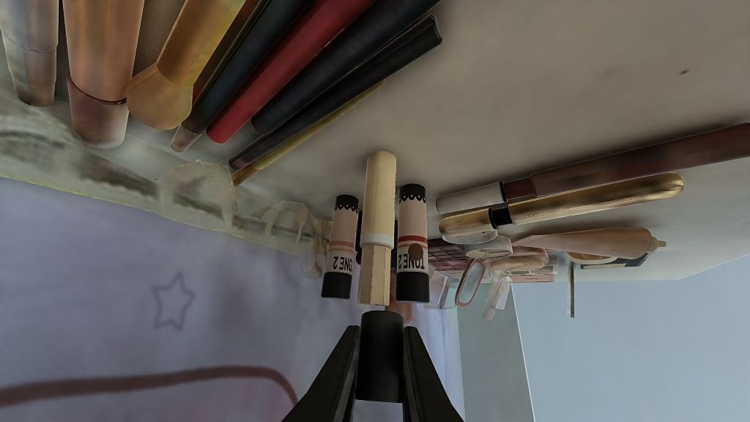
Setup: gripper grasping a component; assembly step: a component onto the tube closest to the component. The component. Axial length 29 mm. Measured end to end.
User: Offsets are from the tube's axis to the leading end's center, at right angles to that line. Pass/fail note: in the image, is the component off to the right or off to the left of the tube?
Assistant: Off to the right
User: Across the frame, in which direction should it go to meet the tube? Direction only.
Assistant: left
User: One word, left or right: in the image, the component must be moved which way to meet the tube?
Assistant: left
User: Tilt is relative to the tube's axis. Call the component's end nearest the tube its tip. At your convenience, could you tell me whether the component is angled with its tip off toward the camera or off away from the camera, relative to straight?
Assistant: Away
